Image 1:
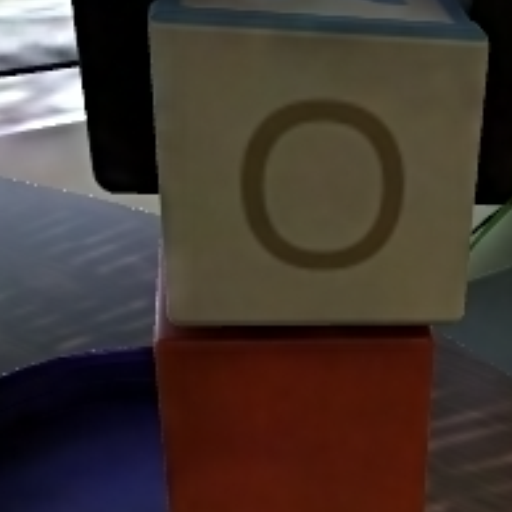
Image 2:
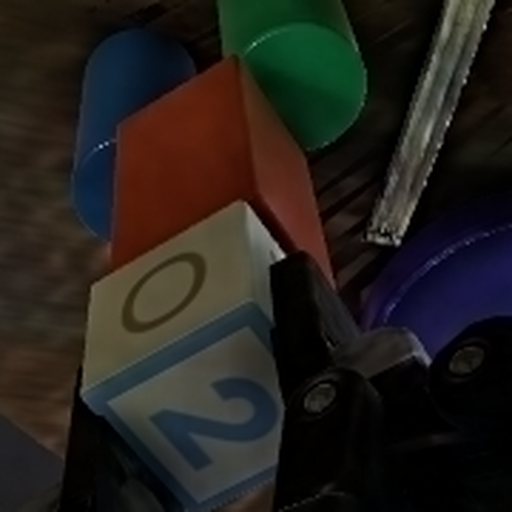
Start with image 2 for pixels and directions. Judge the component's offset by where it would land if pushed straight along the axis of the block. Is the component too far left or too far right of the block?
left

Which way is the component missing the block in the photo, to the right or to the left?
It's missing it to the left.
